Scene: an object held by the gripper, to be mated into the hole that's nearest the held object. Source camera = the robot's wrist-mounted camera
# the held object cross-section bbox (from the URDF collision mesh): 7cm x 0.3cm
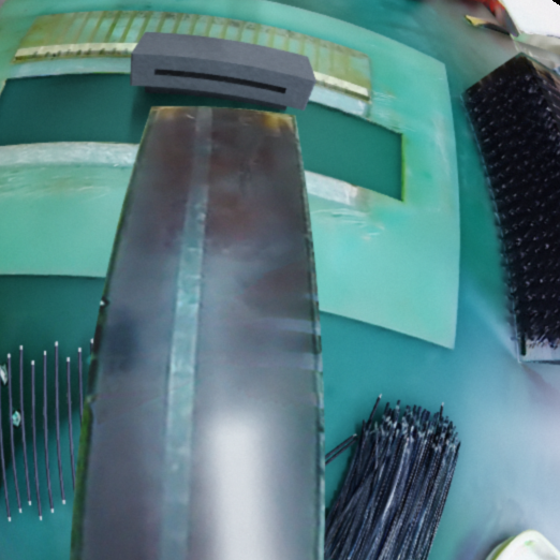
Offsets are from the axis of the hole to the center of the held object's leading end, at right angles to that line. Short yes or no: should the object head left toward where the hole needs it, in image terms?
Yes
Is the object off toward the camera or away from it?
away
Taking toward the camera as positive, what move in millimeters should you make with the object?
4.8 mm
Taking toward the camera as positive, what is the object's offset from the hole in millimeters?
-4.8 mm
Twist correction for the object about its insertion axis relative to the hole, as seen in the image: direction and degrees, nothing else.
clockwise 6°
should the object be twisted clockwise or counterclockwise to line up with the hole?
clockwise
